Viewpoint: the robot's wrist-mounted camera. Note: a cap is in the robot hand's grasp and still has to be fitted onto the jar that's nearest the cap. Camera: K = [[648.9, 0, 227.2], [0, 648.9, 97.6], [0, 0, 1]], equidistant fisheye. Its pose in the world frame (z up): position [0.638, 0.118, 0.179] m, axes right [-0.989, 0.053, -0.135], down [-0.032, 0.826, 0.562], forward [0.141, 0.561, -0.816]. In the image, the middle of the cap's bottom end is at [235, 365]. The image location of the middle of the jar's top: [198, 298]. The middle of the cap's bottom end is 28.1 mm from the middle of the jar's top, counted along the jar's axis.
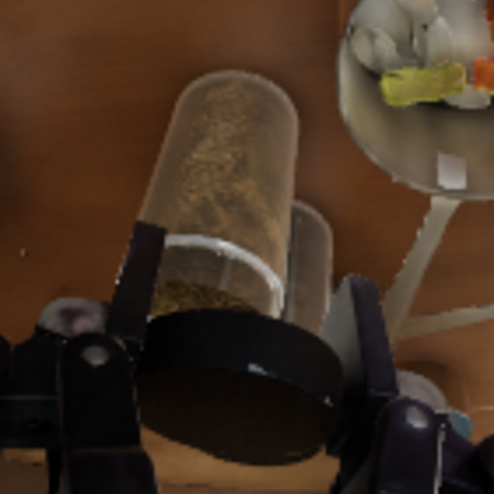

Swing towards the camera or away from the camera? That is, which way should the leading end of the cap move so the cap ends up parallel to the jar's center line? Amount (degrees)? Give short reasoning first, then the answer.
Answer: If it were straight, the cap would be seen about 58° from end-on
It's seen about 62° from end-on
Its tail end leans 62 - 58 = 4° away from the camera, so its leading end points towards the camera
=> 4 degrees away
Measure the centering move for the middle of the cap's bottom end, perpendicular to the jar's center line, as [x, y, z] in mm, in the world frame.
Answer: [13.8, 14.3, 0.0]
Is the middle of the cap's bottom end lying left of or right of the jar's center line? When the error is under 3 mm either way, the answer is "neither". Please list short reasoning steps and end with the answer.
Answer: Leading end at [235, 365], jar at [198, 298]
Gap along the axis ≈ 28.1 mm
Pushed straight on, it lands at [250, 266]
Its miss has a component of 45.4 px right
Scale that way ≈ 4.07 px/mm
Offset = 45.4 / 4.07 = 11.2 mm
=> right
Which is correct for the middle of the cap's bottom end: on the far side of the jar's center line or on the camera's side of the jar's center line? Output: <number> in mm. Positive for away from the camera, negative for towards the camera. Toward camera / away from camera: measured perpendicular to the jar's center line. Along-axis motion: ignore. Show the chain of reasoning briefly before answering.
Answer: Leading end at [235, 365], jar at [198, 298]
Gap along the axis ≈ 28.1 mm
Pushed straight on, it lands at [250, 266]
Its miss has a component of 41.1 px towards the camera
Scale that way ≈ 2.5 px/mm
Offset = 41.1 / 2.5 = 16.4 mm
=> -16.4
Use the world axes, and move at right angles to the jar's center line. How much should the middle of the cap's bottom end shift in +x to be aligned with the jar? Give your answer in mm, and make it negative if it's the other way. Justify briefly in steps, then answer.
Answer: Move right ≈ -11.2 mm, along [-0.99, 0.17, 0.00]
Move away from the camera ≈ 16.4 mm, along [0.17, 0.99, 0.00]
x: -11.2 × -0.99 + 16.4 × 0.17 = 13.9 mm
=> 13.9
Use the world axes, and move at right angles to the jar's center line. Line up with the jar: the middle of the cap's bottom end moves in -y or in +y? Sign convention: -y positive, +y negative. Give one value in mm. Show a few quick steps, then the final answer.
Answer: Move right ≈ -11.2 mm, along [-0.99, 0.17, 0.00]
Move away from the camera ≈ 16.4 mm, along [0.17, 0.99, 0.00]
y: -11.2 × 0.17 + 16.4 × 0.99 = 14.3 mm
=> -14.3
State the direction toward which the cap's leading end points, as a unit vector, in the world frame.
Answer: [-0.02, -0.07, -1.00]
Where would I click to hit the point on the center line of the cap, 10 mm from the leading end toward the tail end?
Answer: [228, 408]
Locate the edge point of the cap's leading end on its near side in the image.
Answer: [250, 311]
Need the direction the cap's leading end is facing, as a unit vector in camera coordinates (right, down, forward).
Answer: [0.15, -0.61, 0.77]
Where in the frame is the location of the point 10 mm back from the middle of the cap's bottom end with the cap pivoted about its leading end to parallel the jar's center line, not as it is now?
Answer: [229, 406]
